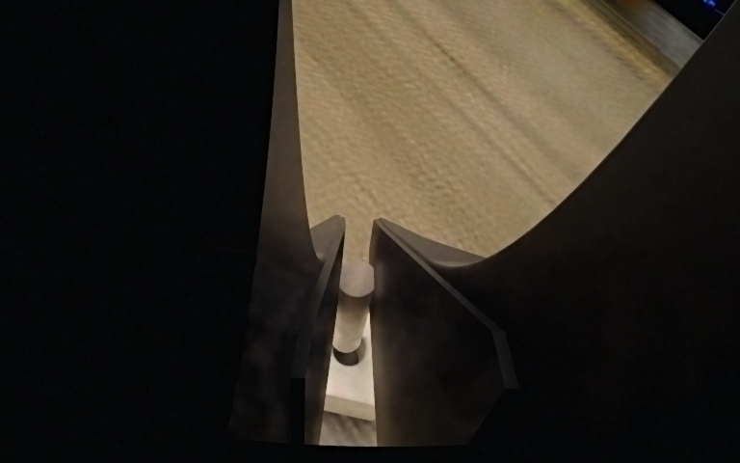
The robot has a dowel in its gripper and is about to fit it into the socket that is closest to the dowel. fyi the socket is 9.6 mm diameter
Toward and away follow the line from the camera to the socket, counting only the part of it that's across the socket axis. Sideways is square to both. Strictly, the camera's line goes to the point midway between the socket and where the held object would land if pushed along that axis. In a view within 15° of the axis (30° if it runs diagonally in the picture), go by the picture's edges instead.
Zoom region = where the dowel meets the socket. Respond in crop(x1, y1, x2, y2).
crop(300, 290, 400, 390)
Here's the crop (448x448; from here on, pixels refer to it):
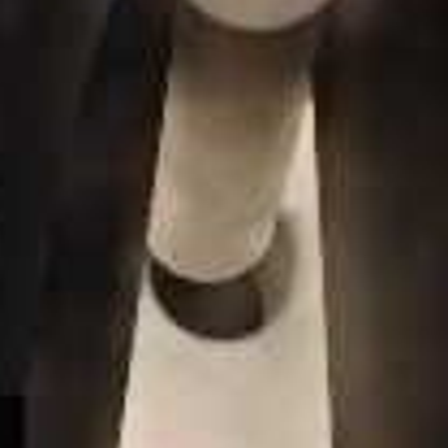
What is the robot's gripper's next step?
Tilt the dowel's back end 4 deg to the right, pivoting on its bottom. Move the dowel 2 mm to the right and 2 mm toward the viewer. Then guide it straight in.
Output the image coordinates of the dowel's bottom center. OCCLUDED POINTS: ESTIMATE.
(208, 216)
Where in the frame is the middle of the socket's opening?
(223, 262)
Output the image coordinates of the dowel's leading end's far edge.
(236, 157)
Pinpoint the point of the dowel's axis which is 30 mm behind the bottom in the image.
(234, 66)
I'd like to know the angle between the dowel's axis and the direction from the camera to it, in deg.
16 deg
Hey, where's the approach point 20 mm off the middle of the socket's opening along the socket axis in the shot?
(266, 178)
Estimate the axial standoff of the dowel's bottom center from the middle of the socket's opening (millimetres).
2 mm
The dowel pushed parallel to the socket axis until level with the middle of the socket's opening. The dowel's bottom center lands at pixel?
(205, 222)
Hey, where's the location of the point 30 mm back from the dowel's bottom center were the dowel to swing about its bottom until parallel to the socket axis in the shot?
(274, 71)
